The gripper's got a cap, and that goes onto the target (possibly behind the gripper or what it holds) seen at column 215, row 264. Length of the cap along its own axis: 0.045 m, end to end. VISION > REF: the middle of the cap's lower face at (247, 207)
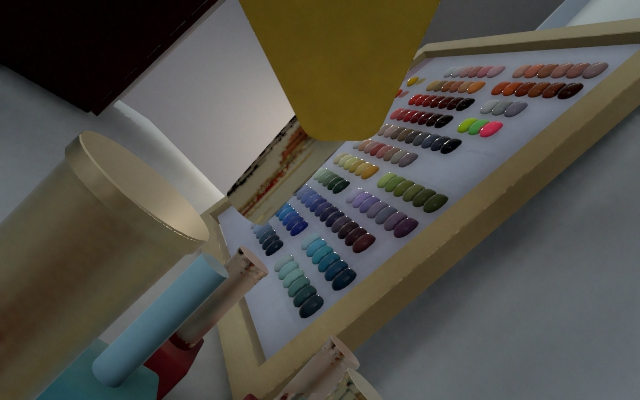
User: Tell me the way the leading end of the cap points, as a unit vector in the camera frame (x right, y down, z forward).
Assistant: [-0.68, 0.70, 0.19]
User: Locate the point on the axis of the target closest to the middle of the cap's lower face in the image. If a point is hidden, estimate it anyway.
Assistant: (261, 219)
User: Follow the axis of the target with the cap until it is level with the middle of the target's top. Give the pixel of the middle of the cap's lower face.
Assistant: (199, 254)
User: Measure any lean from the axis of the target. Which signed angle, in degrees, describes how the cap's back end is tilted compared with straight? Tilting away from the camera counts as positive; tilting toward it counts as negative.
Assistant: -14°
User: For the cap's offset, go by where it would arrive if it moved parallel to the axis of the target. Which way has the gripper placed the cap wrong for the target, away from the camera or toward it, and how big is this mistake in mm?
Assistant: Toward the camera, 3.2 mm.
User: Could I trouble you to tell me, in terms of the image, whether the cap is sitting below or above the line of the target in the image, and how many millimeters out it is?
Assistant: Above, 4.6 mm
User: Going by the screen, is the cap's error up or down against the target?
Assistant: The error is up on the screen.
